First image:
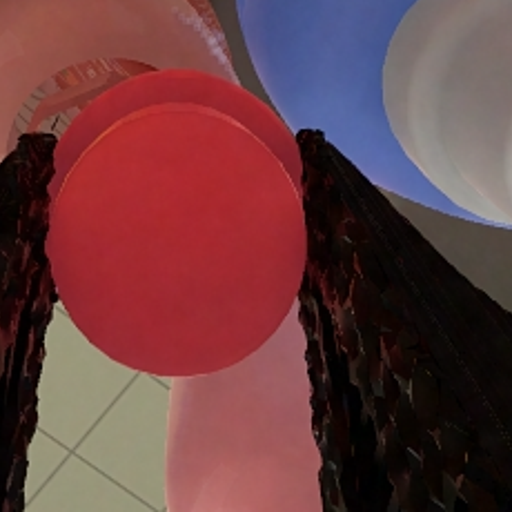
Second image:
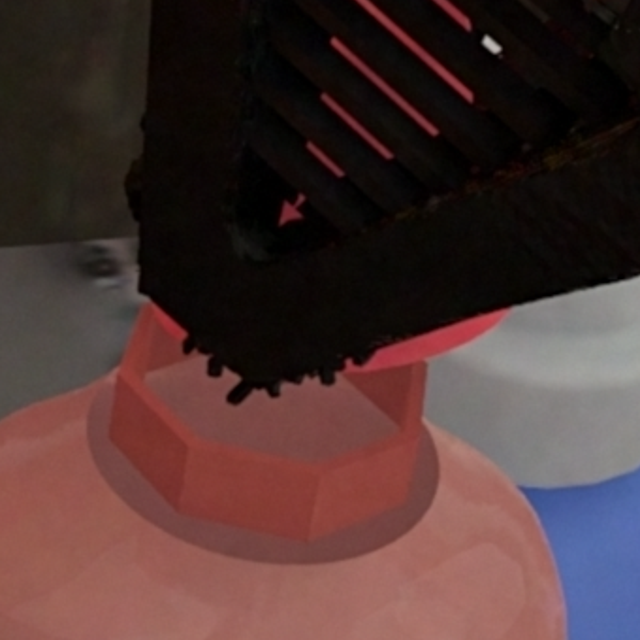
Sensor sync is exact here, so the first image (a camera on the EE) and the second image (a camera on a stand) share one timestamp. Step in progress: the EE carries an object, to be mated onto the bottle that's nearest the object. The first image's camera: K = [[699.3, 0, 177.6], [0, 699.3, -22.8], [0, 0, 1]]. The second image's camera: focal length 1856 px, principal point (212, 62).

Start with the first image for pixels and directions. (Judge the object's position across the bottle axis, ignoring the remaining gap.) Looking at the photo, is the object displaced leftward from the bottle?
No
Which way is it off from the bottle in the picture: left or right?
Right
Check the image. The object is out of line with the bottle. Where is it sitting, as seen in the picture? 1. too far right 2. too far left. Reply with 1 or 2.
1
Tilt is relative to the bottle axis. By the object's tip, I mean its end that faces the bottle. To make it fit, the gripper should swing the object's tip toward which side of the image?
Left
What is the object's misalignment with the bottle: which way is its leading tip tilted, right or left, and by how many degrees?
Right, 2 degrees
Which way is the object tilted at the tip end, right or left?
Right
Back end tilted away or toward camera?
toward
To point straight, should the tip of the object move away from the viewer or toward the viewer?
toward
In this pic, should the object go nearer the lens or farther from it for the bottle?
Farther
